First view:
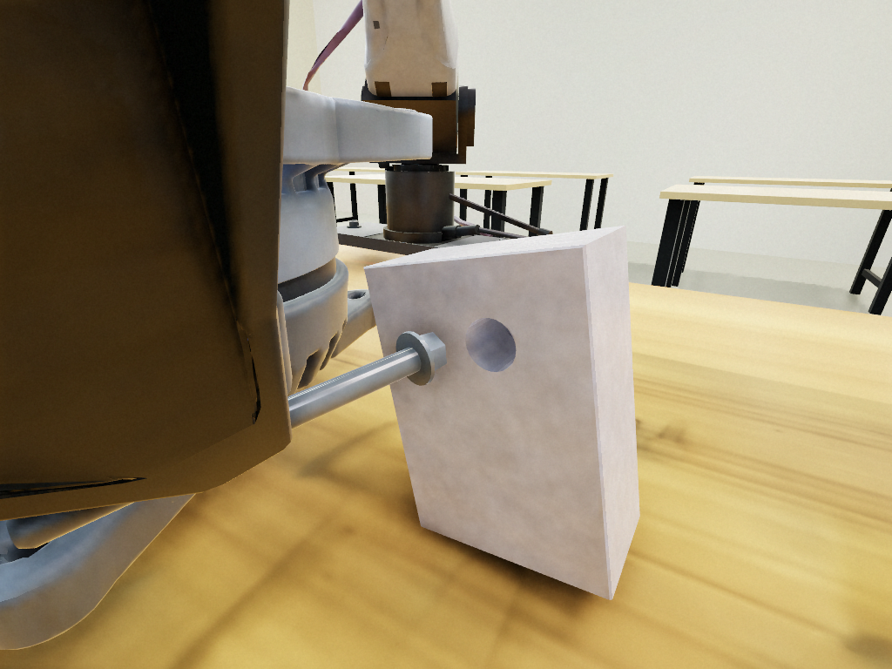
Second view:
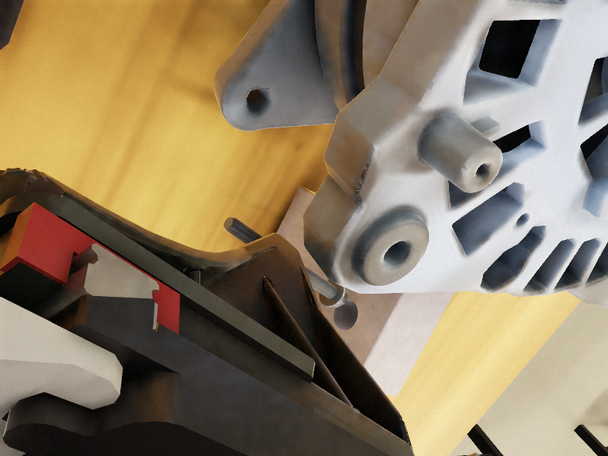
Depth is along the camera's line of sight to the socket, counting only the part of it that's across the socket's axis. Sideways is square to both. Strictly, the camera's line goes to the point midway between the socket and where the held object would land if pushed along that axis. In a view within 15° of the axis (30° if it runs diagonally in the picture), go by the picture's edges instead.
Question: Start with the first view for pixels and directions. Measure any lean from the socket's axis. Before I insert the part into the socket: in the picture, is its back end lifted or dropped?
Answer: Lifted
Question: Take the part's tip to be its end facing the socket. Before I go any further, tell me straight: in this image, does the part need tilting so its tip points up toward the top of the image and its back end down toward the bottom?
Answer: Yes
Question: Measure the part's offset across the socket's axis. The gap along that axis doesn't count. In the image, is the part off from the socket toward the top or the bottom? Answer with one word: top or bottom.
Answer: top
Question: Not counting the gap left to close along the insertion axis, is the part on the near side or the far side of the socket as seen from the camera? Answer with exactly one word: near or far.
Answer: far
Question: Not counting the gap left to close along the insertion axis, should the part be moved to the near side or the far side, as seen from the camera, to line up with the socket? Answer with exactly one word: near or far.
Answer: near
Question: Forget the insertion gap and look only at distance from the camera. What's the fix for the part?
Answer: Move it toward the camera.
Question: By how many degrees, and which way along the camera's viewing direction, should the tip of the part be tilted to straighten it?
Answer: 11° away from the camera
